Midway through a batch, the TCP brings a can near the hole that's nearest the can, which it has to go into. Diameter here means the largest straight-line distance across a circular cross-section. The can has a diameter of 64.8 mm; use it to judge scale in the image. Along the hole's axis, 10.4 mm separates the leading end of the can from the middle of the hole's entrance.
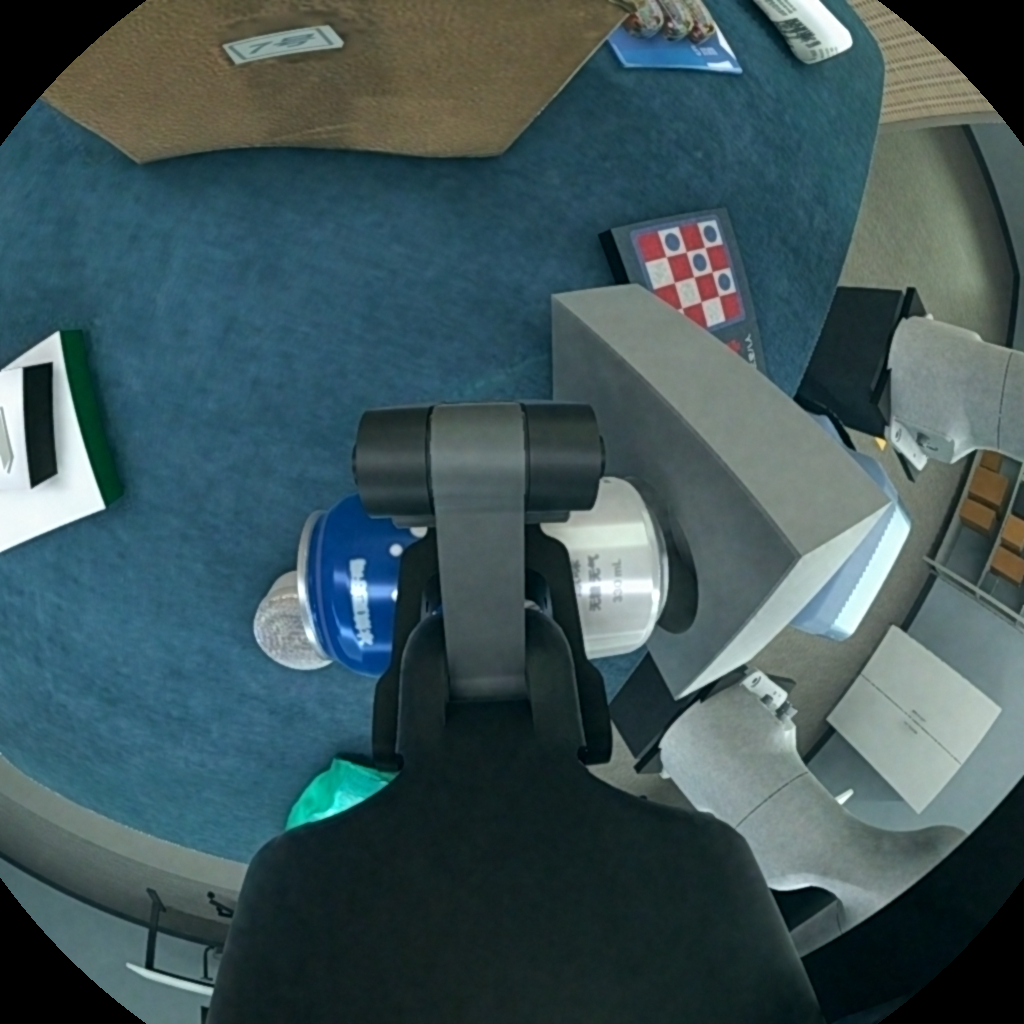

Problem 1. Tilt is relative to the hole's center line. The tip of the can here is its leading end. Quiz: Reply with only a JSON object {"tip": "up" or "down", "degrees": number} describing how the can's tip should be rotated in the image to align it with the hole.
{"tip": "up", "degrees": 13.7}
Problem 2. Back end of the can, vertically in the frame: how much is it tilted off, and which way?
13.7°, up
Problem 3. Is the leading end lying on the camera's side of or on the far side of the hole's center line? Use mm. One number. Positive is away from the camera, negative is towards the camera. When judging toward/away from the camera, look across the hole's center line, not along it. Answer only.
-11.3
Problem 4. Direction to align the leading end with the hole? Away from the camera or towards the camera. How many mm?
away, 11.3 mm
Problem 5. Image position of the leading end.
[638, 562]
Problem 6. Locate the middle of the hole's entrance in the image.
[649, 557]
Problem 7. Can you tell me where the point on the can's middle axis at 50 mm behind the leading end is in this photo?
[506, 575]
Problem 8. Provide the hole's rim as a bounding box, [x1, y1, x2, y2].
[611, 476, 698, 633]
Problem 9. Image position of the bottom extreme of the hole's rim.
[676, 634]
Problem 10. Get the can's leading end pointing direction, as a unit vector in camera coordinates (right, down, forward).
[0.99, -0.06, 0.14]
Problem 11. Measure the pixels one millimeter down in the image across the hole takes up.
2.4
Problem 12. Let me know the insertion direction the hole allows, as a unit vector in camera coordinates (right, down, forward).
[0.94, -0.29, 0.16]
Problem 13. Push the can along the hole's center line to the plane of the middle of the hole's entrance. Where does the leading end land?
[661, 553]
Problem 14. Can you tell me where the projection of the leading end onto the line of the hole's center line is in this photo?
[627, 565]
